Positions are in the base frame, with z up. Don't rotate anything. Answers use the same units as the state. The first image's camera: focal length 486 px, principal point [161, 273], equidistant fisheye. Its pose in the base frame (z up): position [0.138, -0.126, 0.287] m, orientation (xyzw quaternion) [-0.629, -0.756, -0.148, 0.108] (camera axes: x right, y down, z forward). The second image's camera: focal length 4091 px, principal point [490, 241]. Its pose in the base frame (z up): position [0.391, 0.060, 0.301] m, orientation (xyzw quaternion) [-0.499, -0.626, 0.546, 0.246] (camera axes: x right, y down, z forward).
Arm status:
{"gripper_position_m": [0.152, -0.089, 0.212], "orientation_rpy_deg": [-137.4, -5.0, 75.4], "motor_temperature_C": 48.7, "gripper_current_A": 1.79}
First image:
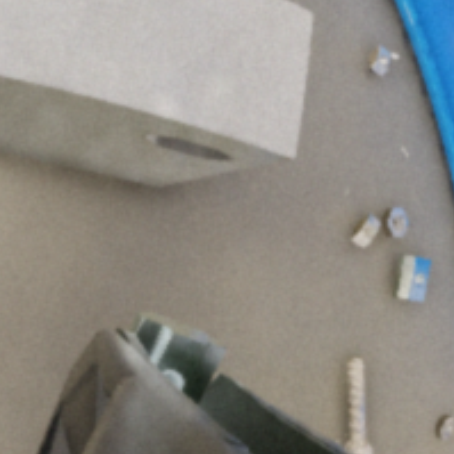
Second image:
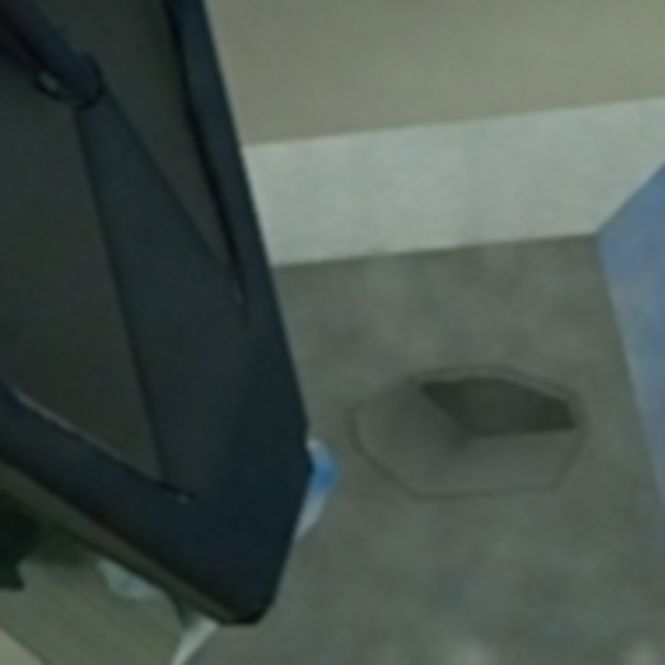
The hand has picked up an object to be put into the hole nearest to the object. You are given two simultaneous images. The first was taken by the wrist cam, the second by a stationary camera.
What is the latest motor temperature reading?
48.7 C
